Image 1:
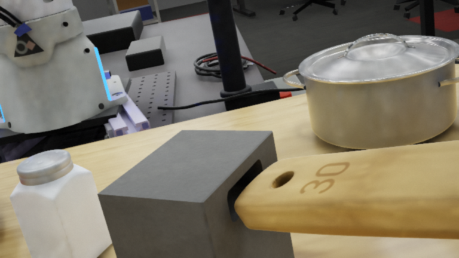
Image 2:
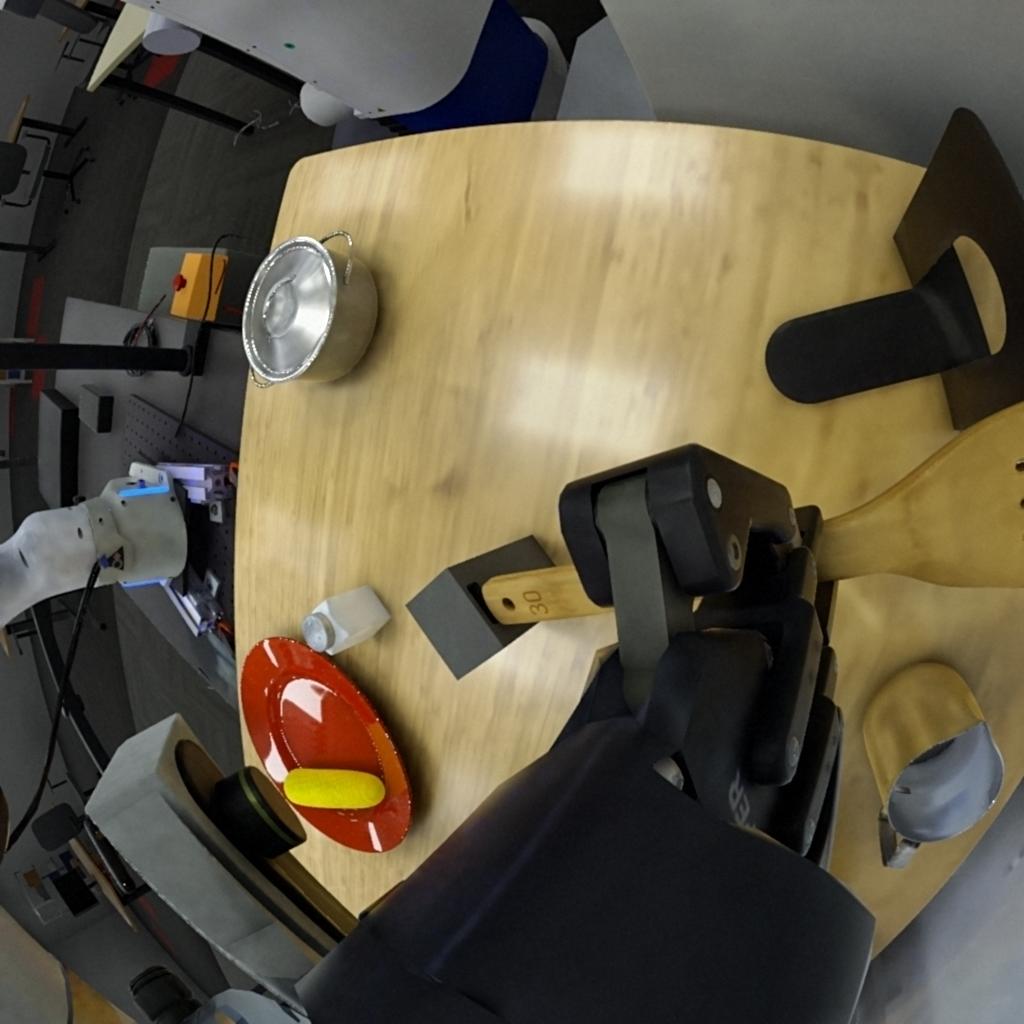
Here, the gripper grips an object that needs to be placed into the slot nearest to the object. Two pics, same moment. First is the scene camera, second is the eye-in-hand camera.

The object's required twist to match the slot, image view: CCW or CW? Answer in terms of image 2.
CW
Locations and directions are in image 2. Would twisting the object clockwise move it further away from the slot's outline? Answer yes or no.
No
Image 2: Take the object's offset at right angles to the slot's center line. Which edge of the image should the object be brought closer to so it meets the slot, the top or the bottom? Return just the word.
top
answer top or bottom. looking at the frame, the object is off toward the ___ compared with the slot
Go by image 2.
bottom
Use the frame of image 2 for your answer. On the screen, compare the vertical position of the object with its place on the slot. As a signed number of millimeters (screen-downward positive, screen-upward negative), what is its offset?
+2 mm
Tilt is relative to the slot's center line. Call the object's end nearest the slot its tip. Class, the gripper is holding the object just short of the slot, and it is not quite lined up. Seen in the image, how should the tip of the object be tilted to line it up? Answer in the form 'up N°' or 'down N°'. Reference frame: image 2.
down 20°
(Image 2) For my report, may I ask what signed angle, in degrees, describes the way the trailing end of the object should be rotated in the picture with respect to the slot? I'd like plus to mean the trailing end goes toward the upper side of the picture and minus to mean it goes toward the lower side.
+20°
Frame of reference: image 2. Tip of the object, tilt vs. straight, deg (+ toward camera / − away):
-19°
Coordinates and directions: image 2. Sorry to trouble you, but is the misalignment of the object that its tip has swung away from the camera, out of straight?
Yes
